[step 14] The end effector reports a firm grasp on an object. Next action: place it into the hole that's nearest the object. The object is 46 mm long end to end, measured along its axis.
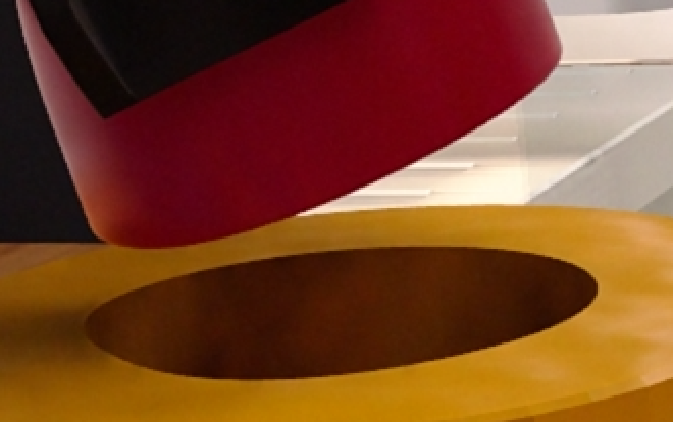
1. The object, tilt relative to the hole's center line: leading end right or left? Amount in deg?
right, 17°
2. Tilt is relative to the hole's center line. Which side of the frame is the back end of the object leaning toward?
Left
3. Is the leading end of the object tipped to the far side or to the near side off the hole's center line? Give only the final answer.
far side
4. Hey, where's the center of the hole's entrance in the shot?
(334, 307)
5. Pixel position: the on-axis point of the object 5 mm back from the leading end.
(299, 89)
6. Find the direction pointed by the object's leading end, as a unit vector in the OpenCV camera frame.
[0.37, 0.90, 0.23]
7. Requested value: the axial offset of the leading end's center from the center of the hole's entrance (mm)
13.7 mm
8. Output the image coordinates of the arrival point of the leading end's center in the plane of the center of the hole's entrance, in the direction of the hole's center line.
(338, 306)
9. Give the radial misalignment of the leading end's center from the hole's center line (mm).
0.4 mm
